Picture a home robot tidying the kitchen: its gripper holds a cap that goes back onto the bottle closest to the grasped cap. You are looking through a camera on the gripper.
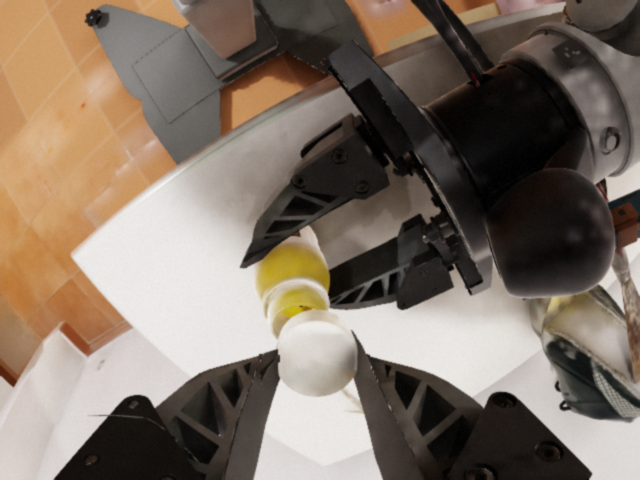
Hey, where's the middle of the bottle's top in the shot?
(301, 327)
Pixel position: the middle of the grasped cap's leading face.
(316, 345)
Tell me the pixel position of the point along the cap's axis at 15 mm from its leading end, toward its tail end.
(316, 360)
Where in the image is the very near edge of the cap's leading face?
(310, 309)
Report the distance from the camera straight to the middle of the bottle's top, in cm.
13.4 cm
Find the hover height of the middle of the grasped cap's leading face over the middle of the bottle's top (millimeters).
11.8 mm
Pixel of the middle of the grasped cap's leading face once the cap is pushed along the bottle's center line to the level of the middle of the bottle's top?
(311, 327)
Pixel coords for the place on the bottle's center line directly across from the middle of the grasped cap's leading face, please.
(304, 346)
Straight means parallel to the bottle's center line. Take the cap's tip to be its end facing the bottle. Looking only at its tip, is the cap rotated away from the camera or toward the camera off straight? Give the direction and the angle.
Away from the camera, 26°
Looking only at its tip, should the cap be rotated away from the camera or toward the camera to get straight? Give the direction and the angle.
Toward the camera, 26°
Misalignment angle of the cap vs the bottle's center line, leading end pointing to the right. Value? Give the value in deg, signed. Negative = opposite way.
+4
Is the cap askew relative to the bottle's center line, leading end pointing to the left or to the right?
right
